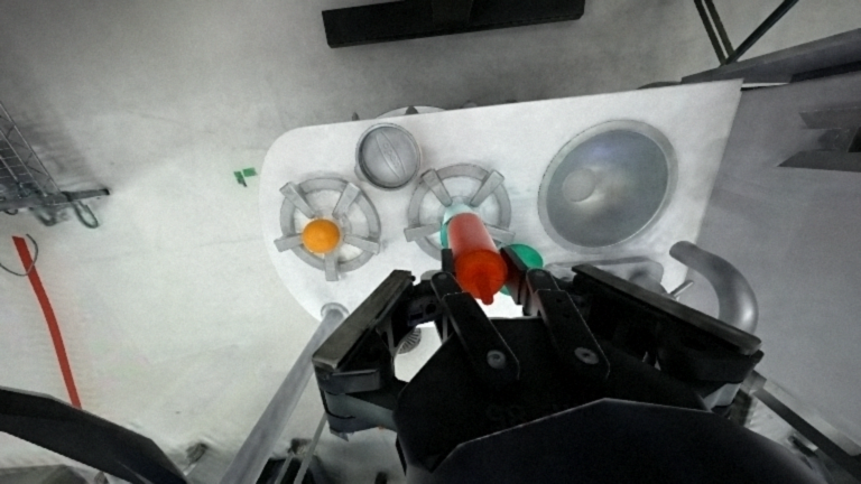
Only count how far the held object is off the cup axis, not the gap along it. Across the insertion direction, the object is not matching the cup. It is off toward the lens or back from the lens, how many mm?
Toward the lens, 11.8 mm.
